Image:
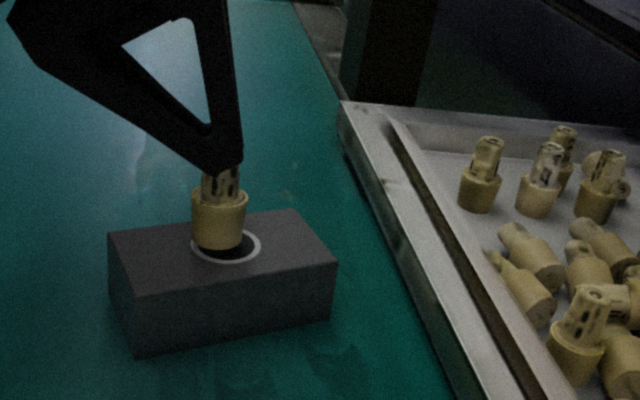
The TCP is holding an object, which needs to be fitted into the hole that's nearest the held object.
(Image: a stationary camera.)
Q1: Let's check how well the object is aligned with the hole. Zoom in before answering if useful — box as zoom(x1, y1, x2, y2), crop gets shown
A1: zoom(140, 130, 270, 260)
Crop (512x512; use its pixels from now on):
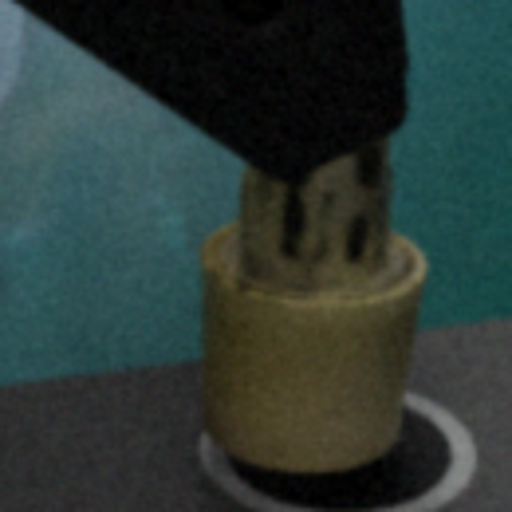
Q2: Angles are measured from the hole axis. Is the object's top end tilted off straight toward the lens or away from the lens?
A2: Away from the lens, 5.1 degrees.
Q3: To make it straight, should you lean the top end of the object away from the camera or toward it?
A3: toward
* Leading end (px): (301, 428)
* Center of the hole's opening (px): (339, 449)
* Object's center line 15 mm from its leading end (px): (311, 296)
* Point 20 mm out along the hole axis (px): (351, 282)
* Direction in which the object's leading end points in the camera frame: [-0.12, 0.91, 0.40]
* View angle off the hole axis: 57.1°
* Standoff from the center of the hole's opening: 2.2 mm
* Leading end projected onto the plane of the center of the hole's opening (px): (300, 447)
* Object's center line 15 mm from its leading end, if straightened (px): (309, 302)
